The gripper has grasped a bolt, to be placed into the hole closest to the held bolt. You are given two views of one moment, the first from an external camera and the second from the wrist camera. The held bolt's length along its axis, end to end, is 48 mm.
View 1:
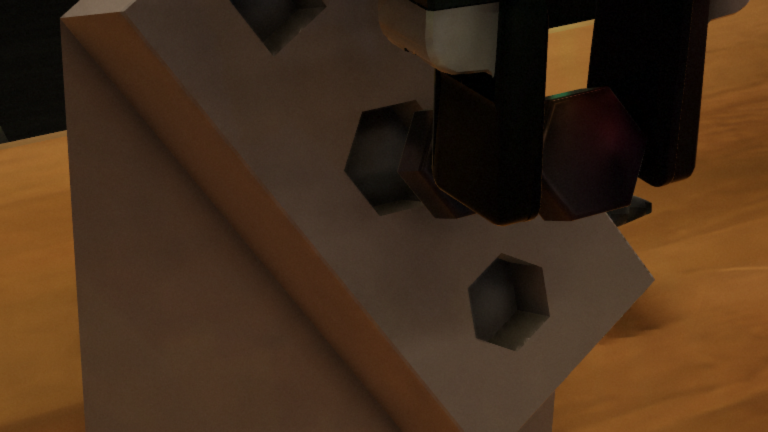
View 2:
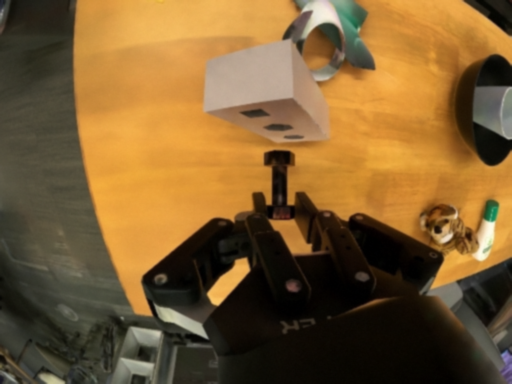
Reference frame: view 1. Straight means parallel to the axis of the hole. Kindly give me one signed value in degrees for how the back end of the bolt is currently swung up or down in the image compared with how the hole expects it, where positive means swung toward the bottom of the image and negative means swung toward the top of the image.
-3°
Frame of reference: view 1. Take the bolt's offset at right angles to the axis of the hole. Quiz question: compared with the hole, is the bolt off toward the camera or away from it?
Away from it
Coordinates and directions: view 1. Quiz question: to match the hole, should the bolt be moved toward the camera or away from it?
Toward it
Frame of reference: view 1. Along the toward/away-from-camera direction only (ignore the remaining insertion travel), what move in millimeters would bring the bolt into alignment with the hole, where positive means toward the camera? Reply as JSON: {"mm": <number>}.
{"mm": 0.6}
